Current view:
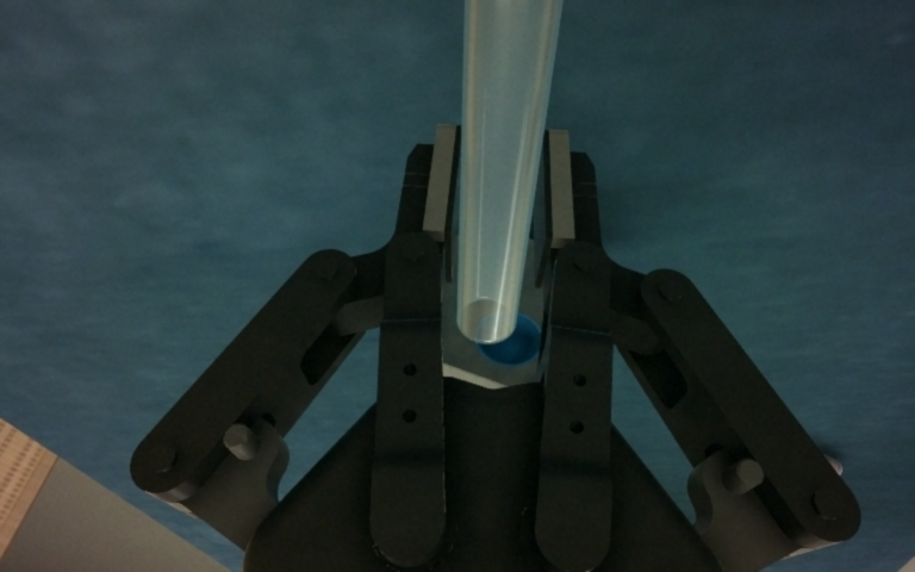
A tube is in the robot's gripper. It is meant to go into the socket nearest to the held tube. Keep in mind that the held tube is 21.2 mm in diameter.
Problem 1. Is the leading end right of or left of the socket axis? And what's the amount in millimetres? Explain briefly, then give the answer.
Leading end at (486, 320), socket at (509, 337)
Gap along the axis ≈ 21.0 mm
Pushed straight in, it lands at (483, 354)
Its miss has a component of 23.5 px left
Scale that way ≈ 2.61 px/mm
Offset = 23.5 / 2.61 = 9.0 mm
Final answer: left, 9.0 mm
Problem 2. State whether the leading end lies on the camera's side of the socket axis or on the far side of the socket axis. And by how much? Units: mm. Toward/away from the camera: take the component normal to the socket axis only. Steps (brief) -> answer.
Leading end at (486, 320), socket at (509, 337)
Gap along the axis ≈ 21.0 mm
Pushed straight in, it lands at (483, 354)
Its miss has a component of 19.8 px towards the camera
Scale that way ≈ 2.12 px/mm
Offset = 19.8 / 2.12 = 9.3 mm
Final answer: camera's side, 9.3 mm
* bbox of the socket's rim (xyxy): [477, 313, 540, 364]
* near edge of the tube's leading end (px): (483, 344)
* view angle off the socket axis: 37 degrees
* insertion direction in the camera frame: [-0.02, 0.66, 0.75]
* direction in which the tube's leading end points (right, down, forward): [-0.02, 0.66, 0.75]
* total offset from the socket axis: 12.9 mm
